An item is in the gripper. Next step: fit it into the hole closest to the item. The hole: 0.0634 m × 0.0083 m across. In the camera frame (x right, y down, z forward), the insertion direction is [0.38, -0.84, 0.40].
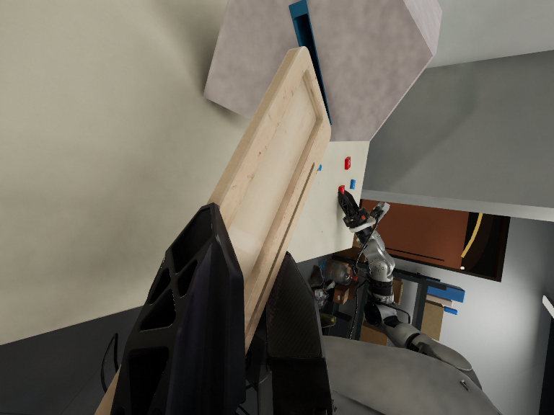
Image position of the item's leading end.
(315, 95)
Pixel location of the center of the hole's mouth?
(314, 76)
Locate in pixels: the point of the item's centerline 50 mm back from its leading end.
(285, 164)
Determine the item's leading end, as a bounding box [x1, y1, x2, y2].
[293, 44, 331, 129]
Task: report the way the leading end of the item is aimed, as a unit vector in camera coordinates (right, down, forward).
[0.38, -0.88, 0.27]
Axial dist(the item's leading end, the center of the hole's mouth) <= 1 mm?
no
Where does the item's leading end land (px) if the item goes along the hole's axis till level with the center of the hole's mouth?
(323, 80)
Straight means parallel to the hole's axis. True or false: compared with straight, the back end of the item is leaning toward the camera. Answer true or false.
false
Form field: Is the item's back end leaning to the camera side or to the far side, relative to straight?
The back end leans 8° to the far side.
